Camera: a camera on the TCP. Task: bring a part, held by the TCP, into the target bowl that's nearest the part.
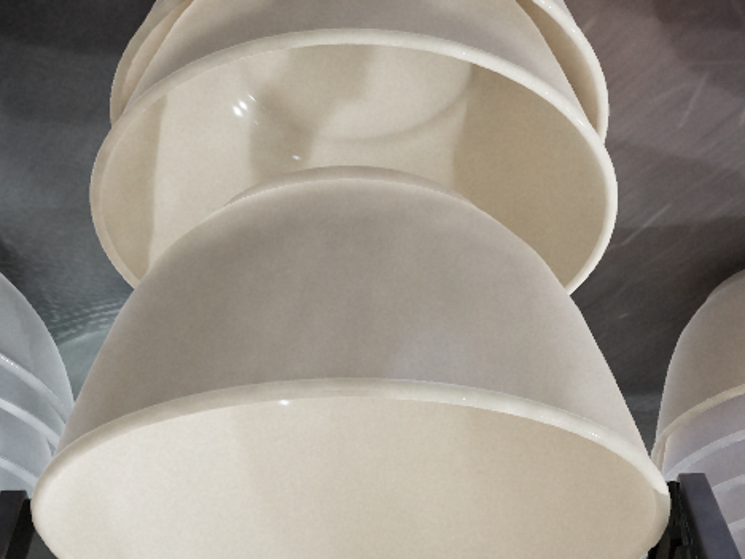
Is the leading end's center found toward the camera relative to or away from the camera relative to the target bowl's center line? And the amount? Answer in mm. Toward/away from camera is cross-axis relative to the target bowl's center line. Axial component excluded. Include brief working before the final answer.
Leading end at [348, 261], target bowl at [352, 232]
Gap along the axis ≈ 10.4 mm
Pushed straight in, it lands at [348, 212]
Its miss has a component of 19.7 px toward the camera
Scale that way ≈ 3.52 px/mm
Offset = 19.7 / 3.52 = 5.6 mm
Answer: Toward, 5.6 mm

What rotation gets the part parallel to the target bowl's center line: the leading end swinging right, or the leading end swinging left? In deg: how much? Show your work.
Leading end at [348, 261]
50 mm back along its center line: [349, 540]
If it were straight, that would be at [343, 538]
The difference has a component of 6.1 px right
At about 6.78 px/mm, that's 6.1 / 6.78 = 0.9 mm
Its rear end leans asin(0.9 / 50) = 1° that way, so its leading end points left
Answer: Right, 1°

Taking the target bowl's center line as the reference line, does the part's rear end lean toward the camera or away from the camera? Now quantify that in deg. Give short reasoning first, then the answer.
If it were straight, the part would be seen about 54° from end-on
It's seen about 55° from end-on
Its rear end leans 55 - 54 = 1° away from the camera, so its leading end points toward the camera
Answer: Away, 1°

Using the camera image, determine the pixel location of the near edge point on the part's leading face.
[349, 163]

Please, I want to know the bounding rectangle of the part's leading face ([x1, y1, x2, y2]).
[196, 164, 500, 338]

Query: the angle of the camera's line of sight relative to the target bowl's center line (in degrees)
53°

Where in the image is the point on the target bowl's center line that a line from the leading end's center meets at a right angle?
[351, 280]
